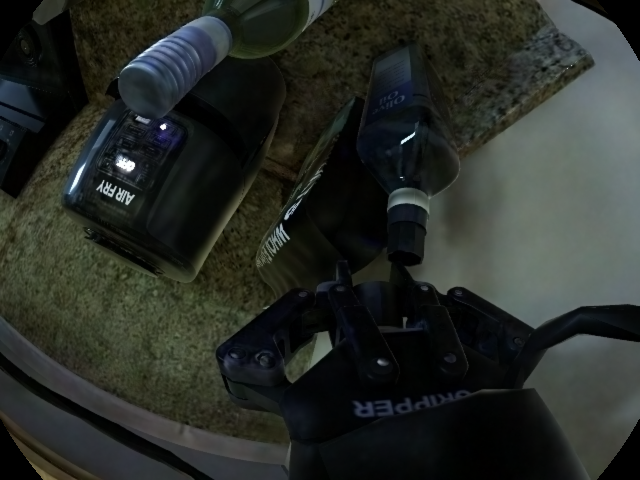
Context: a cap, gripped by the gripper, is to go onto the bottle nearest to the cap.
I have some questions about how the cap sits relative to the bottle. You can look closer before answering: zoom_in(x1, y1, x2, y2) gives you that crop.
zoom_in(310, 190, 460, 340)
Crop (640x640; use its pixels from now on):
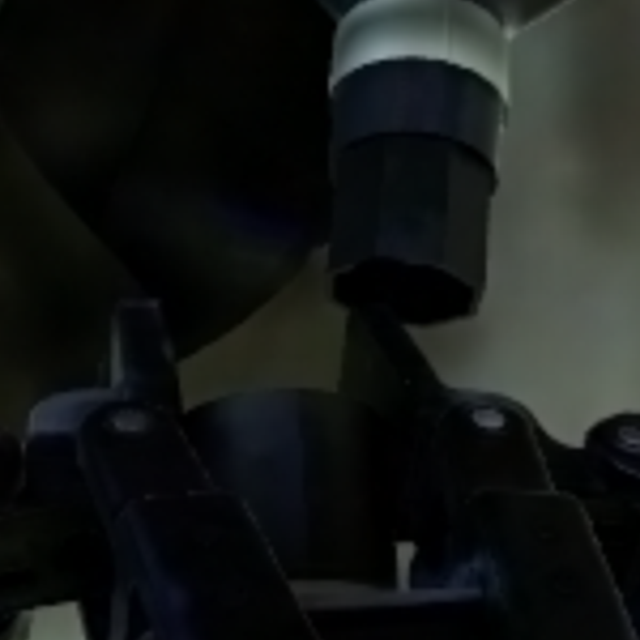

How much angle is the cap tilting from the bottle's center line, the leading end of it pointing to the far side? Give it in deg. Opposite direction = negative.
7
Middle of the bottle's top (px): (403, 295)
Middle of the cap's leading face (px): (272, 437)
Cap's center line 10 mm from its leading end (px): (276, 501)
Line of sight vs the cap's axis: 66 deg
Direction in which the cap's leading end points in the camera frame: [0.04, -0.81, 0.59]
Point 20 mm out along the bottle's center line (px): (390, 416)
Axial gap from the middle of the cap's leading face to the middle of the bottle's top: 27.2 mm
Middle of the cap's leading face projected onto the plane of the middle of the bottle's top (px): (298, 267)
